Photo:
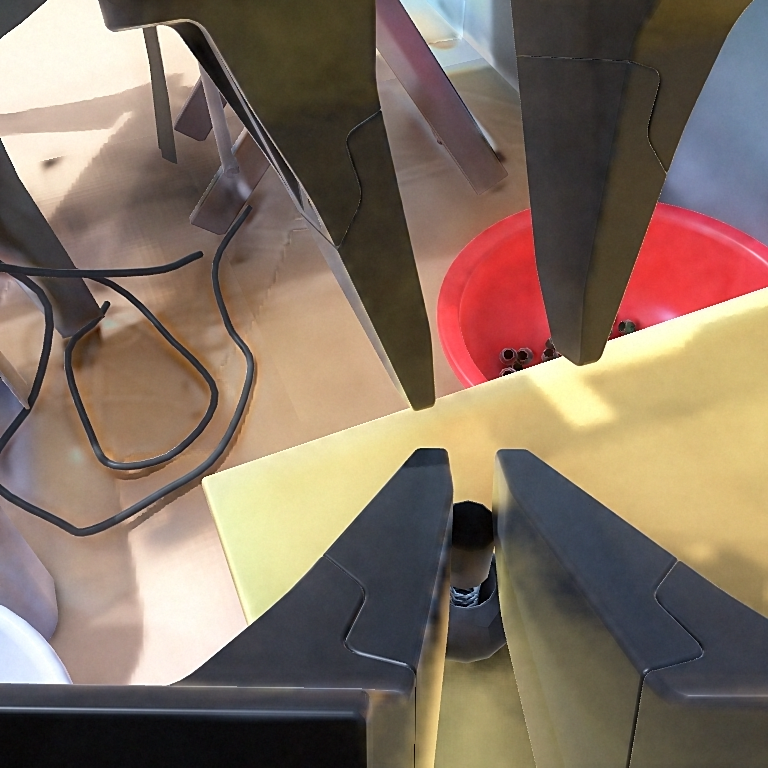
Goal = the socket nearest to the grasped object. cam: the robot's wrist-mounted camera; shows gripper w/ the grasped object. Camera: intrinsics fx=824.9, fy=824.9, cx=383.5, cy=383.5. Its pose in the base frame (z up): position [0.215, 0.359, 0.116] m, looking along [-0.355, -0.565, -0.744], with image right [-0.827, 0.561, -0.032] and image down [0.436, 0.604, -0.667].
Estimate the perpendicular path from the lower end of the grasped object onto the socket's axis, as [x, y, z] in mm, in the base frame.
[-0.6, 0.0, 0.0]

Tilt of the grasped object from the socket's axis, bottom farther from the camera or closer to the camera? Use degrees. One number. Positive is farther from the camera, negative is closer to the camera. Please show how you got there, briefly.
If it were straight, the grasped object would be seen about 30° from end-on
It's seen about 26° from end-on
Its back end leans 30 - 26 = 4° closer to the camera, so its bottom points farther from the camera
Answer: 4

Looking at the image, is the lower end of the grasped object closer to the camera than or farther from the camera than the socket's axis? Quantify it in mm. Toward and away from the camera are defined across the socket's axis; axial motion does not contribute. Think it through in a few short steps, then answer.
Bottom at (463, 565), socket at (465, 578)
Gap along the axis ≈ 4.2 mm
Pushed straight in, it lands at (462, 580)
Its miss has a component of 2.3 px closer to the camera
Scale that way ≈ 6.05 px/mm
Offset = 2.3 / 6.05 = 0.4 mm
Answer: Closer, 0.4 mm

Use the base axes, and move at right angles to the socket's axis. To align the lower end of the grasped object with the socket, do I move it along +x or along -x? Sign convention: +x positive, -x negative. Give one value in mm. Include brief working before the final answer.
Move right ≈ 0.4 mm, along [-0.74, 0.67, 0.00]
Move farther from the camera ≈ 0.4 mm, along [-0.67, -0.74, 0.00]
x: 0.4 × -0.74 + 0.4 × -0.67 = -0.6 mm
Answer: -0.6

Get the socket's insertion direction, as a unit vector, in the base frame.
[0.00, 0.00, -1.00]

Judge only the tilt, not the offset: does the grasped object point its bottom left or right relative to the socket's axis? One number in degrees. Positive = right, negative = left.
-2

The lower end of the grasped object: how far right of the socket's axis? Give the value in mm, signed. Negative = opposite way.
-0.4
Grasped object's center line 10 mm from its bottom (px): (467, 533)
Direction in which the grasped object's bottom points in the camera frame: [0.01, 0.61, 0.79]
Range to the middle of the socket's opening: 12.7 cm
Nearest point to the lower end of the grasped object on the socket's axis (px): (466, 563)
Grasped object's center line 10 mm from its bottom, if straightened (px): (466, 528)
